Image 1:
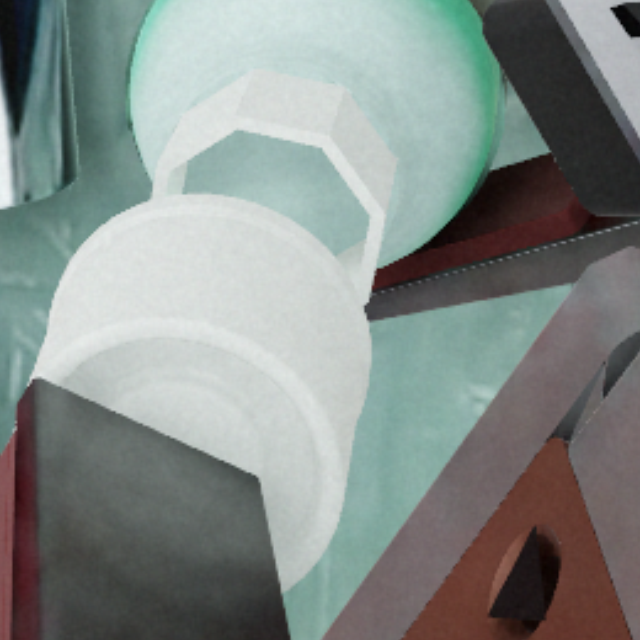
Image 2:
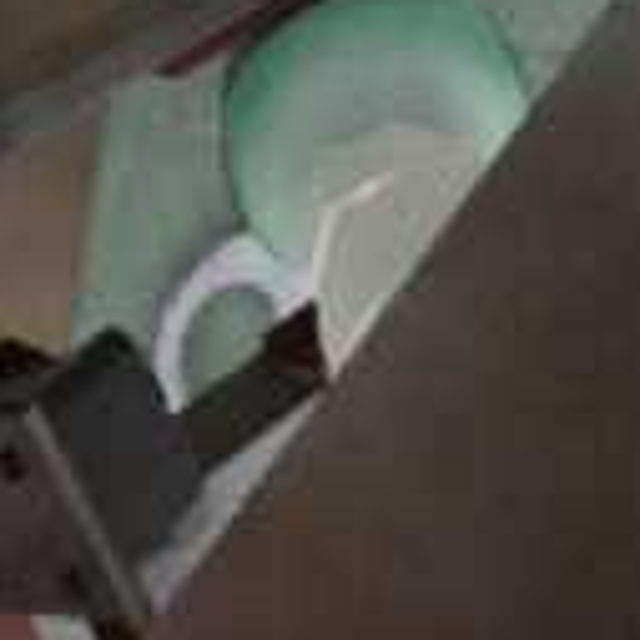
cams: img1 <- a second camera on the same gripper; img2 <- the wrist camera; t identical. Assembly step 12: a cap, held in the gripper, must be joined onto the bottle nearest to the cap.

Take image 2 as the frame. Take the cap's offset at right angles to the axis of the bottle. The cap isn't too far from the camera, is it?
No, it isn't.

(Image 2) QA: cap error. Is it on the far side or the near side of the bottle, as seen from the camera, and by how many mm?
Near side, 3.1 mm

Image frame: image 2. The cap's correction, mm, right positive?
-4.2 mm

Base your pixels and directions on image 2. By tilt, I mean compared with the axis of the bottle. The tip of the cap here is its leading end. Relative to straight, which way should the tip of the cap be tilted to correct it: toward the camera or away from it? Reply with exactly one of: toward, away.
toward

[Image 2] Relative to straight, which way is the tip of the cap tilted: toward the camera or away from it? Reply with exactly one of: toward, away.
away

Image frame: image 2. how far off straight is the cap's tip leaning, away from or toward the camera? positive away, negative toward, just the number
+4°
